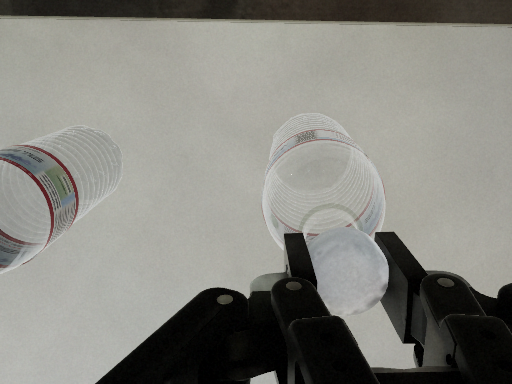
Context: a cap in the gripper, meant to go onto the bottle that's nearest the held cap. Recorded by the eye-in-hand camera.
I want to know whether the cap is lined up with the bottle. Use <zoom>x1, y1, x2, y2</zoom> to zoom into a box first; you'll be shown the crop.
<zoom>270, 200, 430, 360</zoom>
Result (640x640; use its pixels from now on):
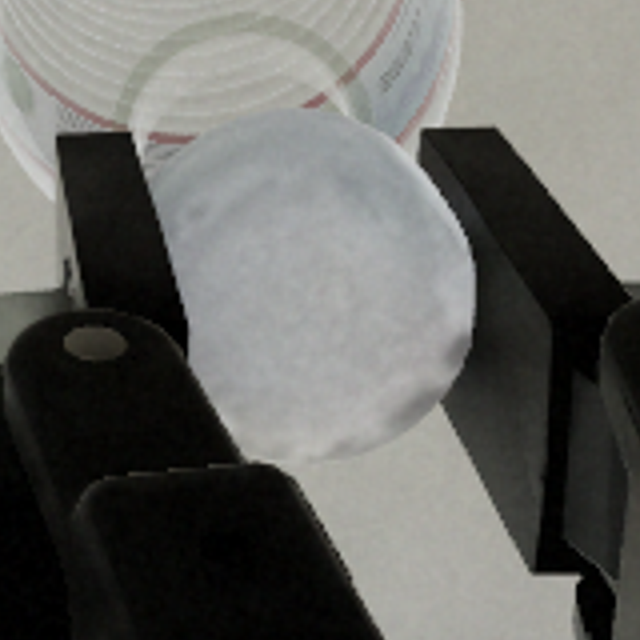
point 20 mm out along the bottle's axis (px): (271, 261)
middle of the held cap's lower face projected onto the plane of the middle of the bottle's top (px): (256, 152)
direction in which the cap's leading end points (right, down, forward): [-0.02, -0.21, 0.98]
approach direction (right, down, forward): [0.07, -0.27, 0.96]
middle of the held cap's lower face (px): (285, 263)
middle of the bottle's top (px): (251, 176)
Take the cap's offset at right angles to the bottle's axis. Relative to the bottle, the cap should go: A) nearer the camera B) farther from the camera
B
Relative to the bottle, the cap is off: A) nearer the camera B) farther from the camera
A
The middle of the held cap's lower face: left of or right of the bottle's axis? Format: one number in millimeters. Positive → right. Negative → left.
+1.1
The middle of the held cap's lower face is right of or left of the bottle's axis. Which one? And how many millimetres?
right, 1.1 mm
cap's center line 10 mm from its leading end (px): (309, 308)
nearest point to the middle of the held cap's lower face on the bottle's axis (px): (278, 291)
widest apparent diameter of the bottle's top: 226 px
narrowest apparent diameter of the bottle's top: 206 px
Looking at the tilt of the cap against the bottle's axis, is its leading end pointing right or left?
left
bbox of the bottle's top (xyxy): [139, 71, 364, 279]
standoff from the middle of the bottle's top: 26.2 mm
